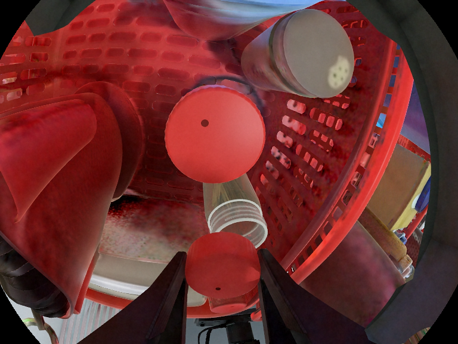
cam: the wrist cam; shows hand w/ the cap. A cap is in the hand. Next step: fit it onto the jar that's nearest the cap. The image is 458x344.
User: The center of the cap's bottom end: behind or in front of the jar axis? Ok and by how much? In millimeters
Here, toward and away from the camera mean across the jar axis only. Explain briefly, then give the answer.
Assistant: Leading end at (222, 259), jar at (240, 239)
Gap along the axis ≈ 6.5 mm
Pushed straight on, it lands at (220, 250)
Its miss has a component of 7.2 px away from the viewer
Scale that way ≈ 0.94 px/mm
Offset = 7.2 / 0.94 = 7.7 mm
Final answer: Behind, 7.7 mm
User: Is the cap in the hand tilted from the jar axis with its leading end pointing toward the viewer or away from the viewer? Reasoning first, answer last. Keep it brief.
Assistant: Leading end at (222, 259)
10 mm back along its center line: (222, 271)
If it were straight, that would be at (224, 273)
The difference has a component of 1.9 px toward the viewer
At about 0.8 px/mm, that's 1.9 / 0.8 = 2.4 mm
Its rear end leans asin(2.4 / 10) = 14° that way, so its leading end points away from the viewer
Final answer: Away
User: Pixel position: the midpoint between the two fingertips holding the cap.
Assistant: (222, 257)
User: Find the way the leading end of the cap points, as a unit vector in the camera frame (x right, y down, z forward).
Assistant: [-0.05, -0.28, 0.96]
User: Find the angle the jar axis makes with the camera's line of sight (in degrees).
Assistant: 53 degrees
